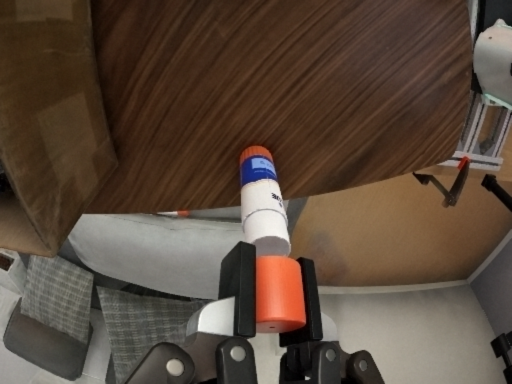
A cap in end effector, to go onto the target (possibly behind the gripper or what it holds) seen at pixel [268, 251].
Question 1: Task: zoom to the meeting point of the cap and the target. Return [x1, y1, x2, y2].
[180, 200, 360, 380]
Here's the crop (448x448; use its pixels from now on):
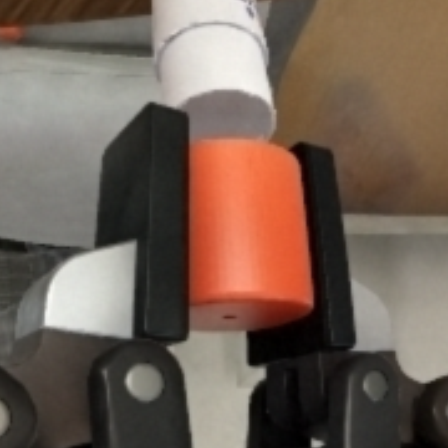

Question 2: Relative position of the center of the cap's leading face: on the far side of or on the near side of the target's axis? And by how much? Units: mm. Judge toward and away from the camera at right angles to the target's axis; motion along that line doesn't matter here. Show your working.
Leading end at [223, 174], target at [220, 128]
Gap along the axis ≈ 17.2 mm
Pushed straight on, it lands at [214, 103]
Its miss has a component of 25.5 px to the near side
Scale that way ≈ 3.33 px/mm
Offset = 25.5 / 3.33 = 7.7 mm
=> 7.7 mm to the near side

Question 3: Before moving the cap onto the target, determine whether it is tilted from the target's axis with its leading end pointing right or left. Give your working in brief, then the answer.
Leading end at [223, 174]
20 mm back along its center line: [228, 283]
If it were straight, that would be at [236, 274]
The difference has a component of 8.8 px left
At about 6.38 px/mm, that's 8.8 / 6.38 = 1.4 mm
Its back end leans asin(1.4 / 20) = 4° that way, so its leading end points right
=> right

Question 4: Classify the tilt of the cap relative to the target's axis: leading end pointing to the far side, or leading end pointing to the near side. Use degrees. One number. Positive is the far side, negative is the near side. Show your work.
Leading end at [223, 174]
20 mm back along its center line: [228, 283]
If it were straight, that would be at [236, 274]
The difference has a component of 10.3 px to the far side
At about 2.73 px/mm, that's 10.3 / 2.73 = 3.8 mm
Its back end leans asin(3.8 / 20) = 11° that way, so its leading end points to the near side
=> -11

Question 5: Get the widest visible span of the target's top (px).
114

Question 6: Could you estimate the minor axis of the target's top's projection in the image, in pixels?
73

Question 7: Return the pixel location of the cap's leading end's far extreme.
[228, 202]

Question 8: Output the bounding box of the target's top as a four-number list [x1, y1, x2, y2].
[163, 89, 276, 163]

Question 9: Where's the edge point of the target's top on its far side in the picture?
[224, 162]

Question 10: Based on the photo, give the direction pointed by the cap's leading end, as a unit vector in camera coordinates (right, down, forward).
[-0.02, -0.72, 0.69]

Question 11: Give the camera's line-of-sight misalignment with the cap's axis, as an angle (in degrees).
65

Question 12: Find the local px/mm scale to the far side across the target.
3.2
